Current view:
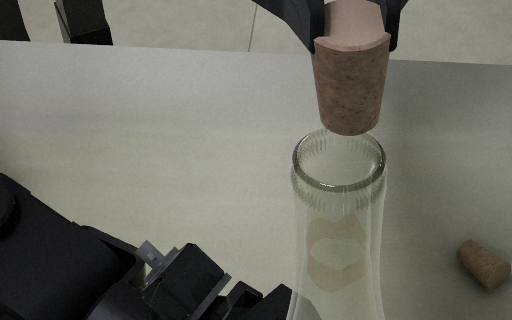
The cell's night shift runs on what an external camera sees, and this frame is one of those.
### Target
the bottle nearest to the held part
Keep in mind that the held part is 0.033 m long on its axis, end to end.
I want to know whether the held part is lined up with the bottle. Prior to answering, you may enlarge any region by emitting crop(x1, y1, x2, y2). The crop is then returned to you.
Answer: crop(240, 0, 490, 250)
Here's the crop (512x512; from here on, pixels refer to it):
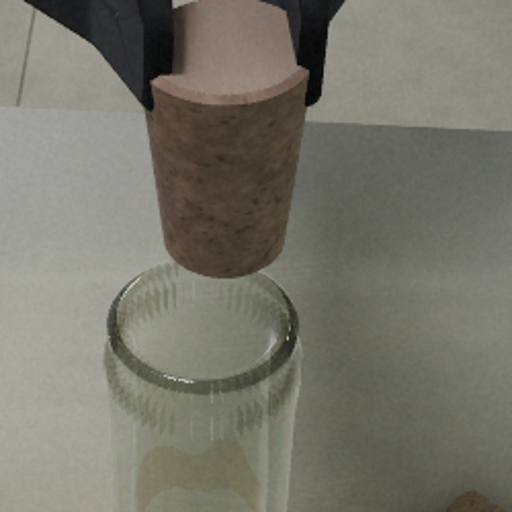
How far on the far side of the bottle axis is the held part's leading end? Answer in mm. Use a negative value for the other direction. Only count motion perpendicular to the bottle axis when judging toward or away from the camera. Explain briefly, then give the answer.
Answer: Lower end at [224, 241], bottle at [202, 317]
Gap along the axis ≈ 13.6 mm
Pushed straight in, it lands at [221, 310]
Its miss has a component of 7.9 px farther from the camera
Scale that way ≈ 4.89 px/mm
Offset = 7.9 / 4.89 = 1.6 mm
So: 1.6
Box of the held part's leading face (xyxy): [163, 202, 285, 282]
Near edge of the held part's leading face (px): [223, 283]
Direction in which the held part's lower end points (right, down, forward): [0.07, 0.72, 0.69]
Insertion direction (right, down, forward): [0.05, 0.70, 0.71]
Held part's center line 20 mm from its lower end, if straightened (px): [228, 130]
